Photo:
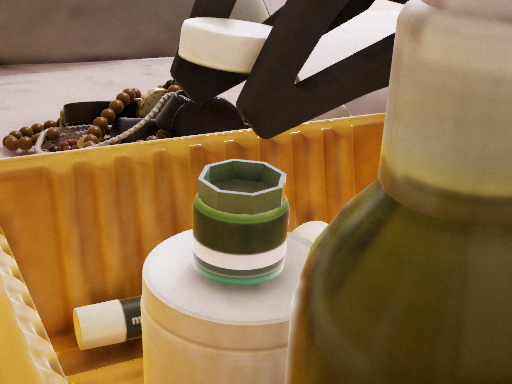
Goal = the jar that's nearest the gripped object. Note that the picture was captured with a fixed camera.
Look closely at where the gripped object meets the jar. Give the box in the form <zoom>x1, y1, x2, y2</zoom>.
<zoom>60, 20, 340, 300</zoom>
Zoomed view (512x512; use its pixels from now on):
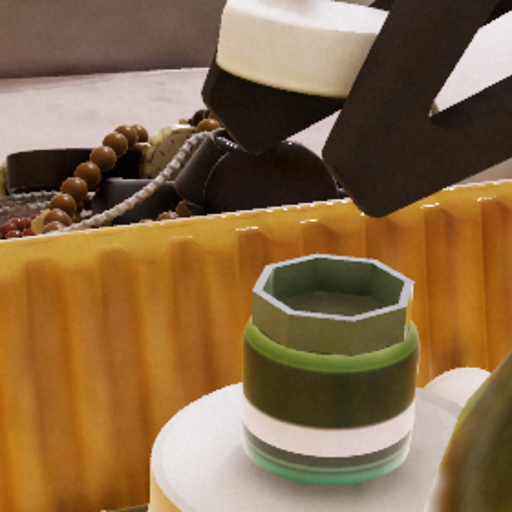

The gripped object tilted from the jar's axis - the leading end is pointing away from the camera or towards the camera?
towards

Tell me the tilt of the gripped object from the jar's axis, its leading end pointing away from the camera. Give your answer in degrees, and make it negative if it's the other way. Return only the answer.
-4

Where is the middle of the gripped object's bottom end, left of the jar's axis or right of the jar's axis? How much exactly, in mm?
left, 3.0 mm

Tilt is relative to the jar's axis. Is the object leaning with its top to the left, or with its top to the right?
Top to the right

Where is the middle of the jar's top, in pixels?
[334, 284]

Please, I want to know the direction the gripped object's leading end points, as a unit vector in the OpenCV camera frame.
[-0.13, 0.93, 0.36]

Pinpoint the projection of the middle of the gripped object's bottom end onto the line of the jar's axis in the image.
[341, 78]

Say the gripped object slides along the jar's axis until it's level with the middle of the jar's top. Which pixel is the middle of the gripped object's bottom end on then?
[316, 283]
